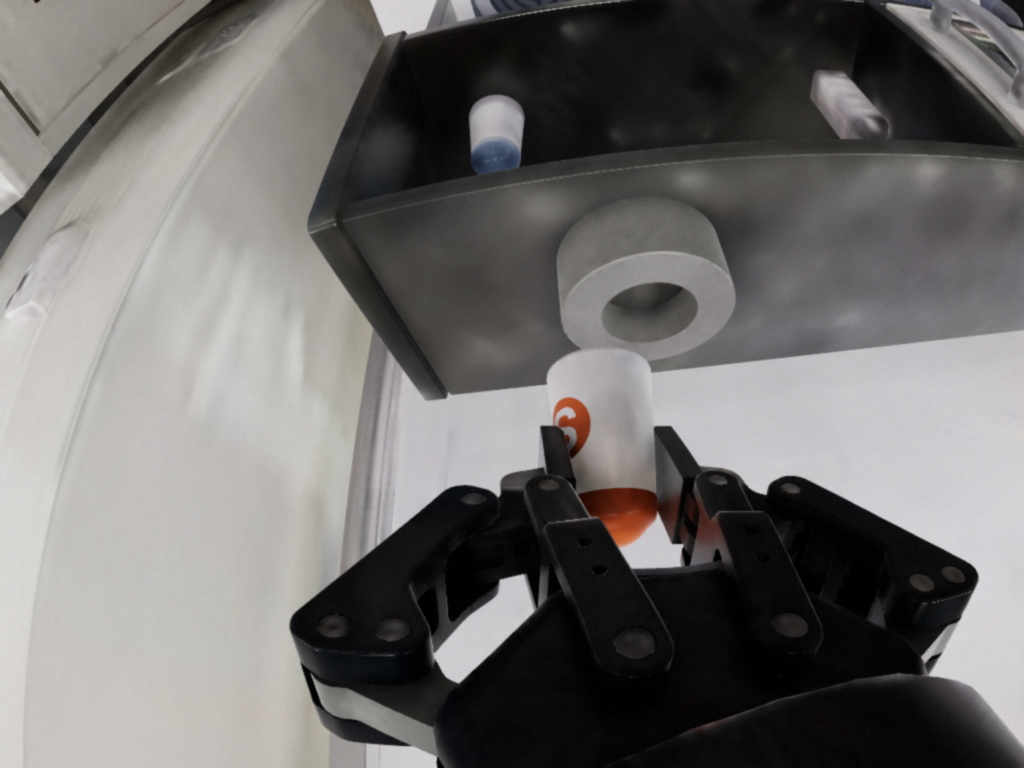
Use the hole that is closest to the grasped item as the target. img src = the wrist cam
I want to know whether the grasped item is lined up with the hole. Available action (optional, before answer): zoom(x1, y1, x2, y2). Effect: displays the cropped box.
zoom(430, 210, 790, 570)
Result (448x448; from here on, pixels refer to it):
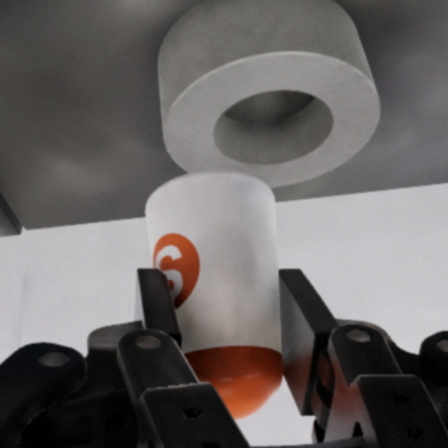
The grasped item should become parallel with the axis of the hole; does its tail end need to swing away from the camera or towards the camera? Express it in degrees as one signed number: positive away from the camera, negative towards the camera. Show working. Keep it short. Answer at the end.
Leading end at (209, 201)
50 mm back along its center line: (225, 379)
If it were straight, that would be at (225, 378)
The difference has a component of 1.1 px away from the camera
At about 1.1 px/mm, that's 1.1 / 1.1 = 1.0 mm
Its tail end leans asin(1.0 / 50) = 1° that way, so its leading end points towards the camera
=> -1
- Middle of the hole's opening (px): (273, 130)
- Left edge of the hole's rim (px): (213, 138)
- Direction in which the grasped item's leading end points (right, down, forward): [-0.01, -0.88, 0.48]
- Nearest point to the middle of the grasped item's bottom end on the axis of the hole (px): (285, 198)
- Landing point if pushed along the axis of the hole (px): (202, 133)
